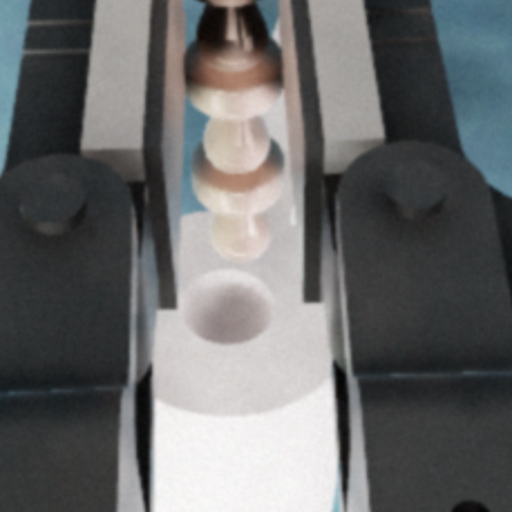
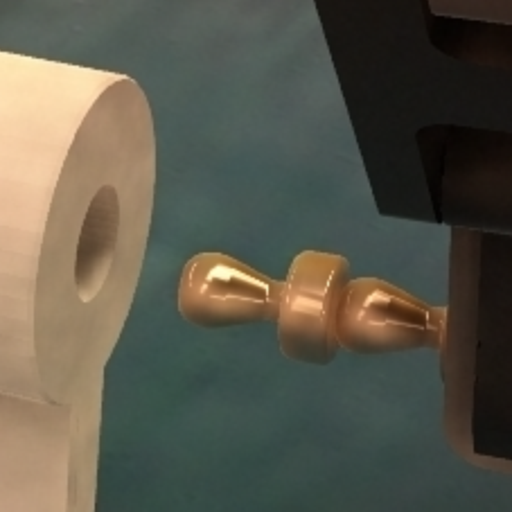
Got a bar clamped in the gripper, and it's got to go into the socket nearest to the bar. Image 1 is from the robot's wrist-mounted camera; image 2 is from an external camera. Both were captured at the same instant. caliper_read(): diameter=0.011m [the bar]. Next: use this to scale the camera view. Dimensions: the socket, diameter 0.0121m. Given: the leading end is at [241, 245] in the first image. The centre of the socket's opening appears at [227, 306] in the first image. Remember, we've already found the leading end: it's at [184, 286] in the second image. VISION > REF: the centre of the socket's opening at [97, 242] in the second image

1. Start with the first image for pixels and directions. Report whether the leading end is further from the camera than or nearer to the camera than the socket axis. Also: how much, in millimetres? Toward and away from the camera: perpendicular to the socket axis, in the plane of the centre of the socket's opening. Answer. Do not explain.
Further, 2.0 mm
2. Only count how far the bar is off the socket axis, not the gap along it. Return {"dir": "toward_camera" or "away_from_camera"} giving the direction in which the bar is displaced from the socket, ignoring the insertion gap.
{"dir": "away_from_camera"}
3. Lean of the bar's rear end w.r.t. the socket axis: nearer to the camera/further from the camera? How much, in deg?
Nearer, 1 degree
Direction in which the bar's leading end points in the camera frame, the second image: [-0.95, -0.17, 0.26]
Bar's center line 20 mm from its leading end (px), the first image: [236, 133]
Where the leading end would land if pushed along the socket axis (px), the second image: [92, 266]
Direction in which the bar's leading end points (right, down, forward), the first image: [0.00, 0.70, 0.71]
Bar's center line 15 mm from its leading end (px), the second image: [329, 310]
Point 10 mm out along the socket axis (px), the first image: [229, 256]
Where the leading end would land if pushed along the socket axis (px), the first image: [239, 294]
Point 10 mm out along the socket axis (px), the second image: [190, 262]
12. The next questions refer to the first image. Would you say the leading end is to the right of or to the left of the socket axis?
Right
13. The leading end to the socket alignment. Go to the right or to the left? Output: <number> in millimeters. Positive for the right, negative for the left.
-1.4
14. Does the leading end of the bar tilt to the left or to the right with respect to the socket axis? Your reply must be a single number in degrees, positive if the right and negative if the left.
3
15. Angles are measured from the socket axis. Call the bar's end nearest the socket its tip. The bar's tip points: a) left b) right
b
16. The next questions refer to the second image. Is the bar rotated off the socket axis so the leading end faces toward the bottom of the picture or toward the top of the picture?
Down
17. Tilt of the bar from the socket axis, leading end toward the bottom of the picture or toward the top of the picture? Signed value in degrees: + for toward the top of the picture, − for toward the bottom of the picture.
-3
